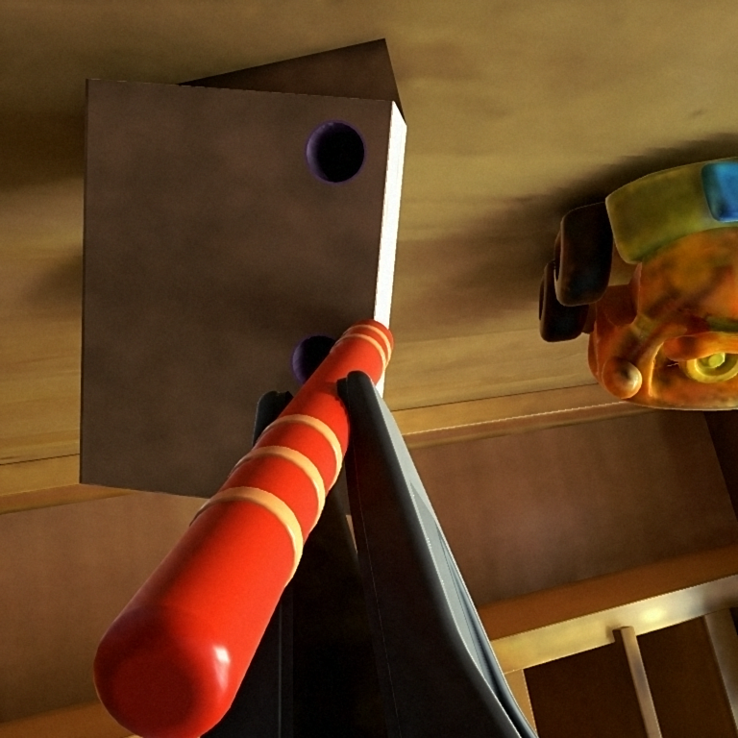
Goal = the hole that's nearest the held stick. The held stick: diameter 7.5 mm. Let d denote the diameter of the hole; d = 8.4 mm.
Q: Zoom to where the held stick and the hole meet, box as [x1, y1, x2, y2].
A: [220, 190, 520, 490]
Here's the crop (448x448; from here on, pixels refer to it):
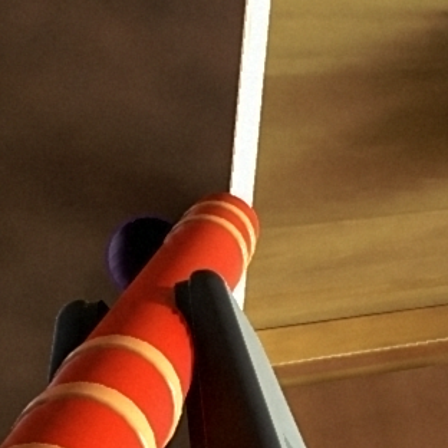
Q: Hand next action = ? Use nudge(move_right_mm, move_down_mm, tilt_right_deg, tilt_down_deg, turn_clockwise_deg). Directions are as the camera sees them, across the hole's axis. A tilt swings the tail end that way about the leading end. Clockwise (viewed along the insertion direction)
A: nudge(-7.9, 3.8, 1, -3, 0)
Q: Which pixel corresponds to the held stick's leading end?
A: (224, 225)
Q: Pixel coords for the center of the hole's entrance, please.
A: (149, 258)
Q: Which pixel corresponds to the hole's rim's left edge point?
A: (108, 257)
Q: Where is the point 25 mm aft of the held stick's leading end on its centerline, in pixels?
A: (185, 287)
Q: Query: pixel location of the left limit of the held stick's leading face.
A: (188, 224)
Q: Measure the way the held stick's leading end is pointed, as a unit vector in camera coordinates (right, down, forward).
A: [0.12, -0.23, 0.97]
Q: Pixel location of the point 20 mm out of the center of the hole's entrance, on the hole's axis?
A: (112, 299)
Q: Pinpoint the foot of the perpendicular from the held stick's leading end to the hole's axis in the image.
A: (146, 261)
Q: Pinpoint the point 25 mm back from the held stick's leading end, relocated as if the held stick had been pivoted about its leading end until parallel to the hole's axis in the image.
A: (192, 272)
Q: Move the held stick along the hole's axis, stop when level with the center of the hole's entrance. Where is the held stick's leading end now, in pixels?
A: (226, 222)
